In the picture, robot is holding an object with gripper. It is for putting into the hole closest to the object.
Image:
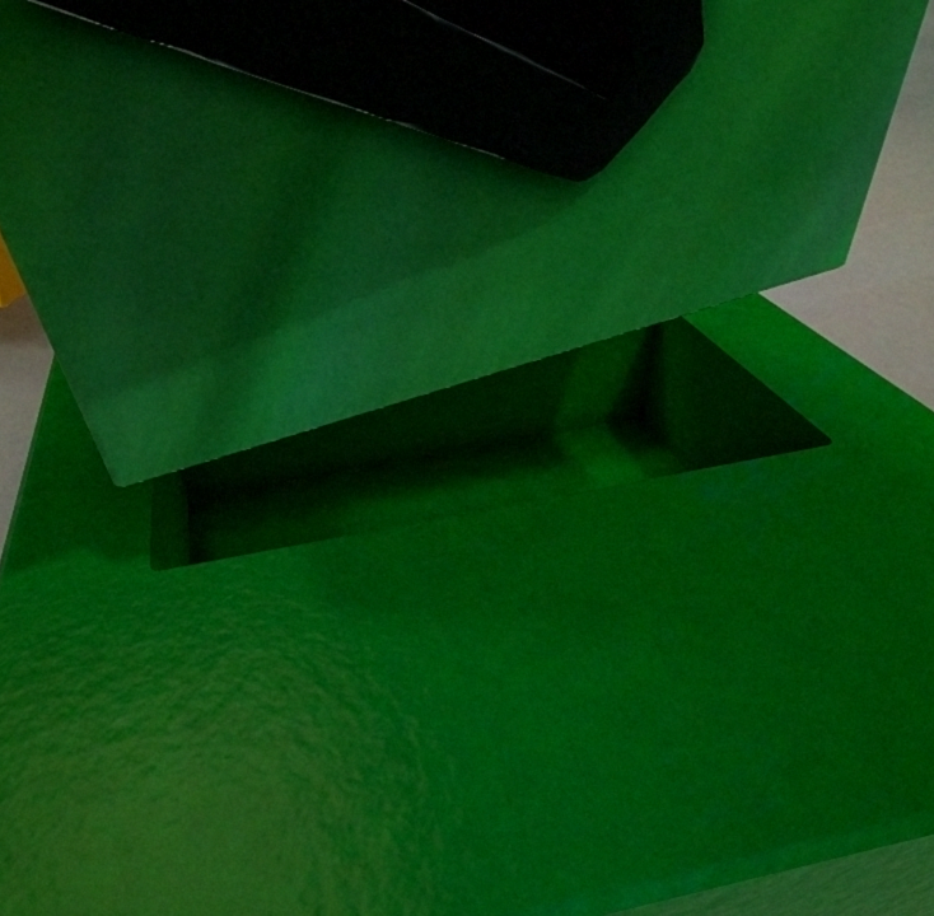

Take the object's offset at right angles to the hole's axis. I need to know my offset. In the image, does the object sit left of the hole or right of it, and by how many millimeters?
Left of it, 2.0 mm
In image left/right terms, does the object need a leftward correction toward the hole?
No
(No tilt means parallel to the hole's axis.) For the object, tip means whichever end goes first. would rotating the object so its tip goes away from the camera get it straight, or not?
no
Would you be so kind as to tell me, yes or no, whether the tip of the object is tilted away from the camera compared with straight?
Yes
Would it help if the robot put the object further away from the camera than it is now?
Yes
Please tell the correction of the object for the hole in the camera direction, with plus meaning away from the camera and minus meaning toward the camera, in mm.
+1.3 mm
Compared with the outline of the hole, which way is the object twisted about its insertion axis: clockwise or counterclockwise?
It's twisted counterclockwise.
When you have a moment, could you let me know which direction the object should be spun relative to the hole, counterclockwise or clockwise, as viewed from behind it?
Clockwise
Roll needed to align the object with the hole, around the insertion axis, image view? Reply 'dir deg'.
cw 7
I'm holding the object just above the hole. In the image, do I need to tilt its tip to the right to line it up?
No
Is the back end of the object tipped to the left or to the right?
left
